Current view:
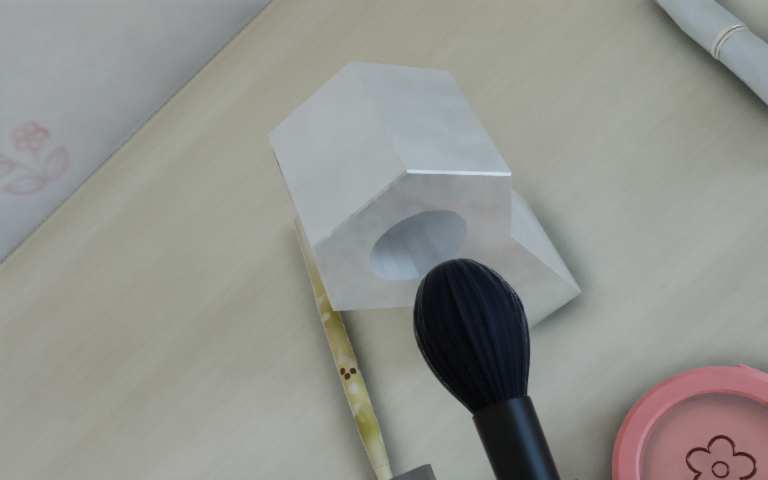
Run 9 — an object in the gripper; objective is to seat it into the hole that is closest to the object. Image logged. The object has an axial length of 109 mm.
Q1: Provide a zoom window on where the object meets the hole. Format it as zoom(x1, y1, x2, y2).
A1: zoom(220, 40, 660, 480)
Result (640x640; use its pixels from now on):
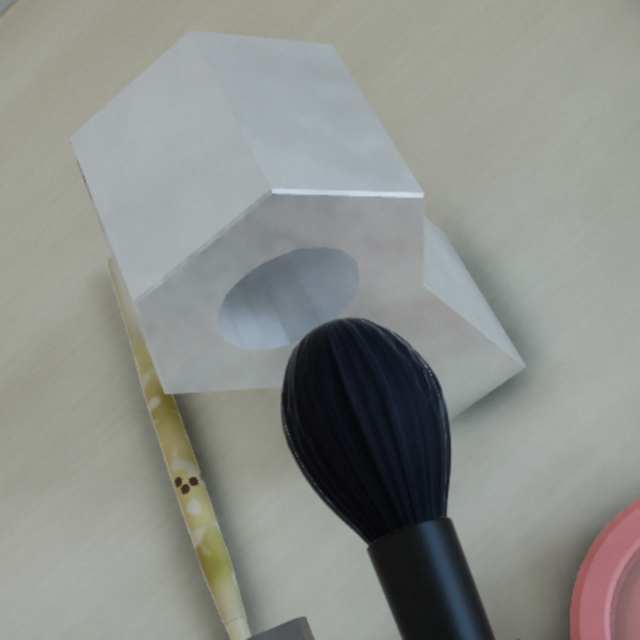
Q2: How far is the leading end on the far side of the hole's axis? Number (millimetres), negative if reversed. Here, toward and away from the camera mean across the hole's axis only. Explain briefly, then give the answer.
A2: Leading end at (328, 326), hole at (289, 300)
Gap along the axis ≈ 12.0 mm
Pushed straight in, it lands at (303, 275)
Its miss has a component of 16.1 px towards the camera
Scale that way ≈ 3.1 px/mm
Offset = 16.1 / 3.1 = 5.2 mm
Answer: -5.2
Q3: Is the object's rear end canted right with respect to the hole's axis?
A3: no
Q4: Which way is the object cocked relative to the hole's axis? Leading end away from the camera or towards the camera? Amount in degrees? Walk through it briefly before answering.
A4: If it were straight, the object would be seen about 58° from end-on
It's seen about 69° from end-on
Its rear end leans 69 - 58 = 11° away from the camera, so its leading end points towards the camera
Answer: towards, 11°
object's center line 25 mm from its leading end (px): (379, 459)
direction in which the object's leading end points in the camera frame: [-0.31, -0.86, 0.40]
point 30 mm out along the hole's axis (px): (355, 433)
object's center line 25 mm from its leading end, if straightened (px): (388, 444)
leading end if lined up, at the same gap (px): (314, 350)
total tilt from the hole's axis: 12°
